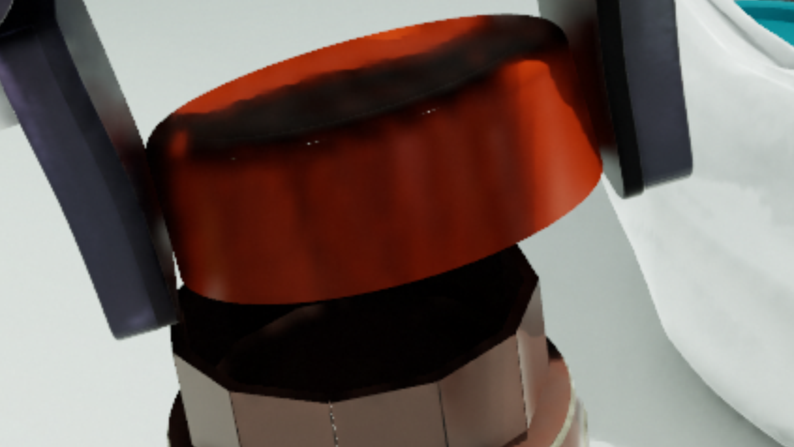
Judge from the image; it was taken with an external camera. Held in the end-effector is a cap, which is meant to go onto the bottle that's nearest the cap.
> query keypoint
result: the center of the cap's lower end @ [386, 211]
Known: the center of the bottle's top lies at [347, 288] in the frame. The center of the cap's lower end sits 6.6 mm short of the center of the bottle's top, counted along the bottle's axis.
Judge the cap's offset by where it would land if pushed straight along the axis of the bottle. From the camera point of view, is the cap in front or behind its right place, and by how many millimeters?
Behind, 3 mm

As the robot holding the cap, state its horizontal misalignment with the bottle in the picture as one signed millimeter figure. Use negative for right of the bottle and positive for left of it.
-5 mm

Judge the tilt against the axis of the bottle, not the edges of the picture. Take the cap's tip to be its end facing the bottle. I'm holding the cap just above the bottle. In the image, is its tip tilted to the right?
Yes

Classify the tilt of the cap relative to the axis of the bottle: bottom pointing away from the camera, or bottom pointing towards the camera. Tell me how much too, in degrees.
9° towards
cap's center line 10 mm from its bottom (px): [360, 118]
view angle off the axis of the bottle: 60°
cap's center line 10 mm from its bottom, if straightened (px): [371, 121]
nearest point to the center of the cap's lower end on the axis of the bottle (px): [337, 231]
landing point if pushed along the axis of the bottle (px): [395, 267]
